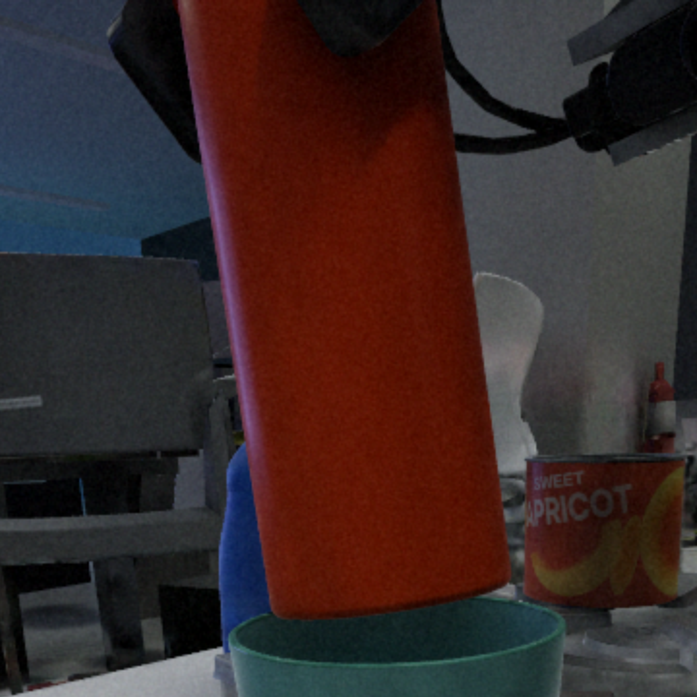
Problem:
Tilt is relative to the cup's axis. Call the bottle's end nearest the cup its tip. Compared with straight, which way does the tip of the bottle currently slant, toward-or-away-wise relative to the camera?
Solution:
Toward the camera

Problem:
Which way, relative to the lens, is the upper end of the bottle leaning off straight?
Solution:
Away from the lens

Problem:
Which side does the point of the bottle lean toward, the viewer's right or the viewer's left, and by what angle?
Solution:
The viewer's right, 6°

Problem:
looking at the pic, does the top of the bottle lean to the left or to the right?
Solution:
left
